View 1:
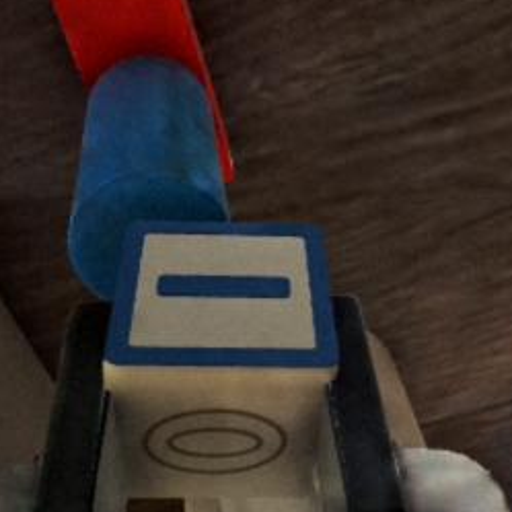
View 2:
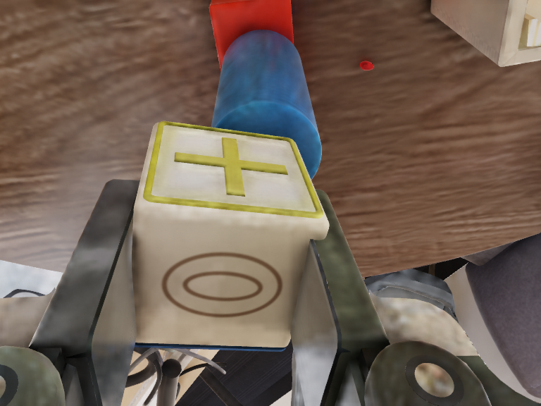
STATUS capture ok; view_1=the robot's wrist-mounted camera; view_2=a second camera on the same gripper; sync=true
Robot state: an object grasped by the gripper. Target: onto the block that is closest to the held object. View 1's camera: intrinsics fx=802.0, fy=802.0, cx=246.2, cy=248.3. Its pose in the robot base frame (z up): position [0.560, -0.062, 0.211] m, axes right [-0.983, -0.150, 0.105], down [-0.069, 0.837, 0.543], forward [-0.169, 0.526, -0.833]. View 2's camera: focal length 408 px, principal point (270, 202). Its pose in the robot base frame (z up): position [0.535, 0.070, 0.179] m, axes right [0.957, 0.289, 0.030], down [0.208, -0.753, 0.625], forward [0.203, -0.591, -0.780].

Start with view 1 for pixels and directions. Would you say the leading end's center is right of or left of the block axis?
right
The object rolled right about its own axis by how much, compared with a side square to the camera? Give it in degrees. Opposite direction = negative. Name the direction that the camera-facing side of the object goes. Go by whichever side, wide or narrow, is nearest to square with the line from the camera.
+4.4
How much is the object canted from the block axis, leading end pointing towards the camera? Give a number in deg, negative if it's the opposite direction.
+6.8
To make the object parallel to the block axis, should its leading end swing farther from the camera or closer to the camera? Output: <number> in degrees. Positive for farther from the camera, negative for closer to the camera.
+6.8
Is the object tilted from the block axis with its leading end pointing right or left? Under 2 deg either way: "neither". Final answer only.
right
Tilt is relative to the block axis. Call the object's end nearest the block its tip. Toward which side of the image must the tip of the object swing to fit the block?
Left
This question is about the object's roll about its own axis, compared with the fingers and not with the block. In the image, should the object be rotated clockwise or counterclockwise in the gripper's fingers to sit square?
counterclockwise
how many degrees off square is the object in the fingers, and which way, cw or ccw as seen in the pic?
5.4° cw
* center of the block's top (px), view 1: (151, 248)
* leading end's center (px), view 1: (218, 294)
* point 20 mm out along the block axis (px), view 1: (152, 316)
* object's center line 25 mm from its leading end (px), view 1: (221, 416)
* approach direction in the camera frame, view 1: [-0.10, -0.54, 0.83]
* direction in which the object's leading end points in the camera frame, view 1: [-0.04, -0.64, 0.77]
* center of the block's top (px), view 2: (264, 158)
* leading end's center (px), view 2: (217, 190)
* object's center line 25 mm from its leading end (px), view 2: (217, 264)
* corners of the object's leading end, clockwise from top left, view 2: (154, 114), (297, 136), (267, 251), (145, 239)
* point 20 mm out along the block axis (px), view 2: (266, 207)
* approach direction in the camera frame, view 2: [-0.03, -0.62, 0.78]
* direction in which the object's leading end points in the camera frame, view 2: [-0.11, -0.53, 0.84]
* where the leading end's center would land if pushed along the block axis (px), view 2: (222, 154)
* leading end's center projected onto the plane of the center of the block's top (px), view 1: (212, 244)
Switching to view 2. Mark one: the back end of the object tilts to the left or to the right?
right
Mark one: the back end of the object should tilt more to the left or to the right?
left
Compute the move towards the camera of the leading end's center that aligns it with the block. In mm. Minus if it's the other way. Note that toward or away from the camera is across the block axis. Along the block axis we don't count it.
-0.6
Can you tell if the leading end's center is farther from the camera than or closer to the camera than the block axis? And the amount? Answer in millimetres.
closer, 0.6 mm
